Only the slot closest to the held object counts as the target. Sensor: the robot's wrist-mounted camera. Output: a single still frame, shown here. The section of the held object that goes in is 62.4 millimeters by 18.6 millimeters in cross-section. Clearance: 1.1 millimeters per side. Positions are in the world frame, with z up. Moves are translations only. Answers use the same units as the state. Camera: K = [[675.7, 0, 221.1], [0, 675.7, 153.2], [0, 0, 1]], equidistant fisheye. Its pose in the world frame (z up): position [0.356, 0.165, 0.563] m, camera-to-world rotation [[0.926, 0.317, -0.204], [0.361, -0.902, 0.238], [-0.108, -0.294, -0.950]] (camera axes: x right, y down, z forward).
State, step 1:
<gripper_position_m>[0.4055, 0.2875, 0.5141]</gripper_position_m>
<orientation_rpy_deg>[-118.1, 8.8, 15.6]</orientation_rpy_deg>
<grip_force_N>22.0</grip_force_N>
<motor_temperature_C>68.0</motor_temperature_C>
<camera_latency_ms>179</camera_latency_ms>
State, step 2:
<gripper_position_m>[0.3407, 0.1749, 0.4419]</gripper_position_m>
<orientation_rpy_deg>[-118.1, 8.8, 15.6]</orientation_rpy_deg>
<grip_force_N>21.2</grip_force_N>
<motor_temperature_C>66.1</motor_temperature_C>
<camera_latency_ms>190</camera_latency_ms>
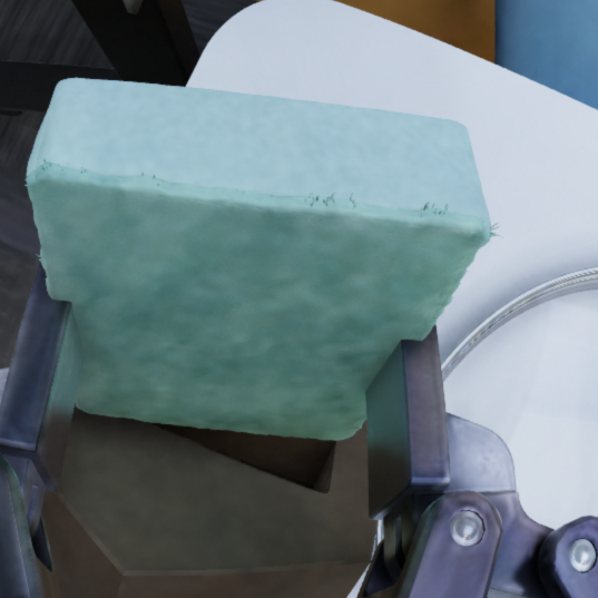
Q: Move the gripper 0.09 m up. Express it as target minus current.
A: [0.0000, 0.0000, 0.0900]
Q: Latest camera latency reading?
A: 190 ms
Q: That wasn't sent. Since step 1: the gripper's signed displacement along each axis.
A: [-0.0648, -0.1126, -0.0722]
